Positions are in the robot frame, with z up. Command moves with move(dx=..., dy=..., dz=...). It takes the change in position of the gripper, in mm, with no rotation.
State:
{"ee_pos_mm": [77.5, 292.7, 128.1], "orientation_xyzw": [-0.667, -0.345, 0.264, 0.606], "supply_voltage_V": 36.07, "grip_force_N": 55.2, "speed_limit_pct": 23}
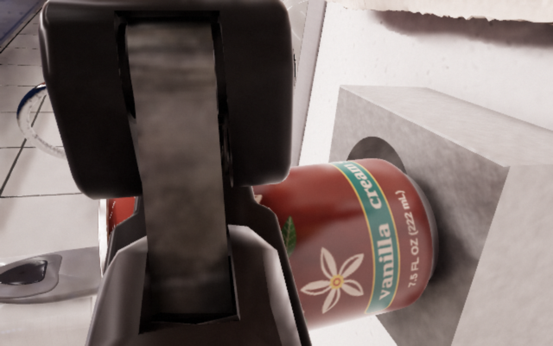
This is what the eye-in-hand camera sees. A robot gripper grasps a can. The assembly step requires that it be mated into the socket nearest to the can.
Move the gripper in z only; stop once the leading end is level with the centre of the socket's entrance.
move(dx=0.0, dy=0.0, dz=-1.7)
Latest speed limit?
23%
